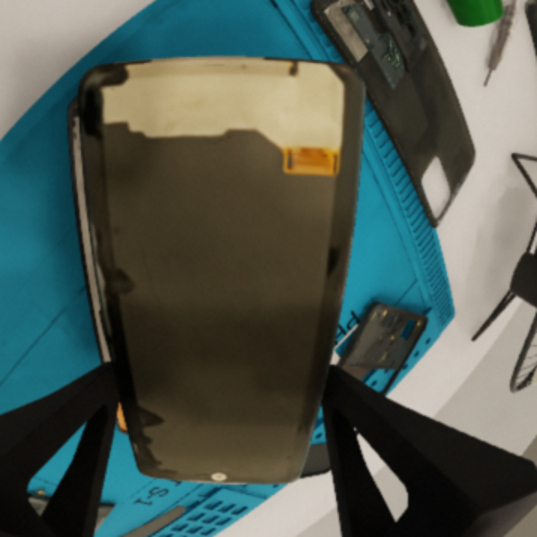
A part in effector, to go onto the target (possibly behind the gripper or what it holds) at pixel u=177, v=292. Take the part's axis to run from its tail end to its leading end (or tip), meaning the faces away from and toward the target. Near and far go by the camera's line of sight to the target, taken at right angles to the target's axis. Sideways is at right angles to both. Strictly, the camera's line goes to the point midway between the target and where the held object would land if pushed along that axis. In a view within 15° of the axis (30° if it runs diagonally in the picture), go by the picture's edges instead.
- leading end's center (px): (219, 345)
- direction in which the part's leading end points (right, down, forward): [0.06, -0.41, 0.91]
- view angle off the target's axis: 32 deg
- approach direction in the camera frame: [-0.37, -0.39, 0.84]
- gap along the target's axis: 44.0 mm
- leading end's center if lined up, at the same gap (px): (218, 357)
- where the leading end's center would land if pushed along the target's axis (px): (178, 281)
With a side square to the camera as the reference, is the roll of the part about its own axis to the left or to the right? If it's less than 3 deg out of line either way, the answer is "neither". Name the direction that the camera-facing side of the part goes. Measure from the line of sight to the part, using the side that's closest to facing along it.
left
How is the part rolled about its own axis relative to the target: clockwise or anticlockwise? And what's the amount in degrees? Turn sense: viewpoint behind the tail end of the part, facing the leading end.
1 deg anticlockwise
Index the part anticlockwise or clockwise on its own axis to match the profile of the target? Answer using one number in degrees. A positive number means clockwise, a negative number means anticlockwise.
1
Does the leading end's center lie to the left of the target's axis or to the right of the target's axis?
right
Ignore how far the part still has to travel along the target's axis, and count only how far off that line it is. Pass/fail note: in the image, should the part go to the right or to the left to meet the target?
To the left
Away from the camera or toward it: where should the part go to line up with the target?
Away from it
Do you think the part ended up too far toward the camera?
Yes
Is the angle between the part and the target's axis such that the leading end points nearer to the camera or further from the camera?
further
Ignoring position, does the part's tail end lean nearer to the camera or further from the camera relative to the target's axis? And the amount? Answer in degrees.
11 deg nearer
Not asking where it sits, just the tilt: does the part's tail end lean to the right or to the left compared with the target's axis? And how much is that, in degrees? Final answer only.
22 deg left
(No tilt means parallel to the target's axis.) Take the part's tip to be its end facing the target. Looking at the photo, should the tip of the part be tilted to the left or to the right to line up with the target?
To the left.
